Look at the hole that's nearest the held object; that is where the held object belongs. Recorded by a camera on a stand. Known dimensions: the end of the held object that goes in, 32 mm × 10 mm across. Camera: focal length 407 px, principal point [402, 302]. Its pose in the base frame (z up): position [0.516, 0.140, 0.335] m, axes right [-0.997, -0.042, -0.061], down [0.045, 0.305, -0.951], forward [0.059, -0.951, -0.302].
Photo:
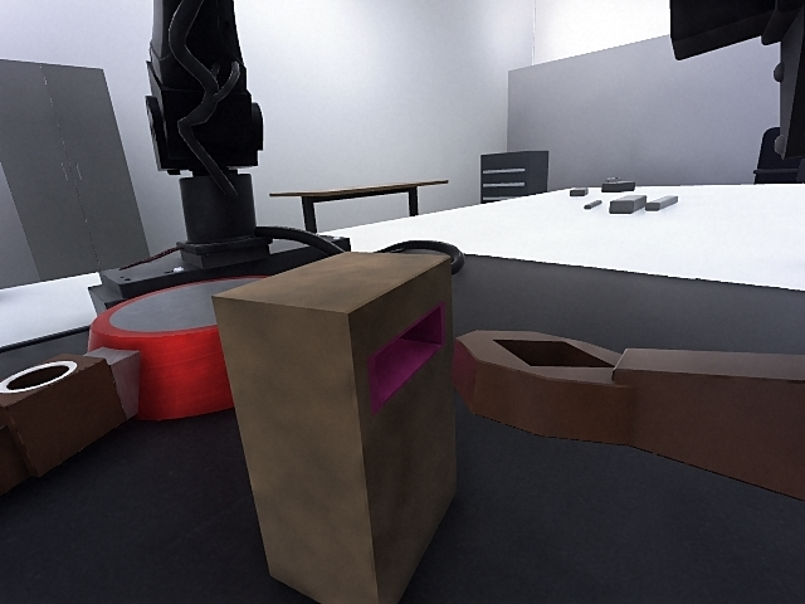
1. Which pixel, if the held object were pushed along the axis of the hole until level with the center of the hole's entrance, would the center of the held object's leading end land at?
[415, 347]
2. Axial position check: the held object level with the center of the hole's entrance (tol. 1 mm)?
no
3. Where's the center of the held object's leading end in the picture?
[463, 355]
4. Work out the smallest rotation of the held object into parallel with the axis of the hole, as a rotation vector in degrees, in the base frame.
[1, 2, 7]
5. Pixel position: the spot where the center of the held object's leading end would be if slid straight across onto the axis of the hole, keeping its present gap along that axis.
[462, 357]
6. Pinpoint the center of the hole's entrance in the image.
[413, 349]
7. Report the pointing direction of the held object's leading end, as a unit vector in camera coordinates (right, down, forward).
[-0.82, -0.16, 0.55]
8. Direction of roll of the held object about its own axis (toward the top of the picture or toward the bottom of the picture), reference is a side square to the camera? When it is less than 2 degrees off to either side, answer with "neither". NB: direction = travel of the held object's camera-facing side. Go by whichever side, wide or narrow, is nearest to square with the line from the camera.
down
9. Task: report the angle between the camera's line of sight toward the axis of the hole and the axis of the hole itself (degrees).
64.9
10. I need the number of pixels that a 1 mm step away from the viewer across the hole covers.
1.8
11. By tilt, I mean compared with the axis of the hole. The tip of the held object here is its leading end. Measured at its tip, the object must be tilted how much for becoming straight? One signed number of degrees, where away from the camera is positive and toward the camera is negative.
-5.1°
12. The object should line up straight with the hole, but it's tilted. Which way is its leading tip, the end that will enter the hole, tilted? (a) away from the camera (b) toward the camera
a
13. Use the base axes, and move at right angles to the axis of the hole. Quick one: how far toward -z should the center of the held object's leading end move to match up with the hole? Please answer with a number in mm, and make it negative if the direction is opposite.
0.2
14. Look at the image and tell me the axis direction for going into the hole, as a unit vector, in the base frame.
[0.90, -0.43, 0.00]
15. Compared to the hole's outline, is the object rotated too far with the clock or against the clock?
with
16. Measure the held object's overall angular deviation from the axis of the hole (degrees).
7.2
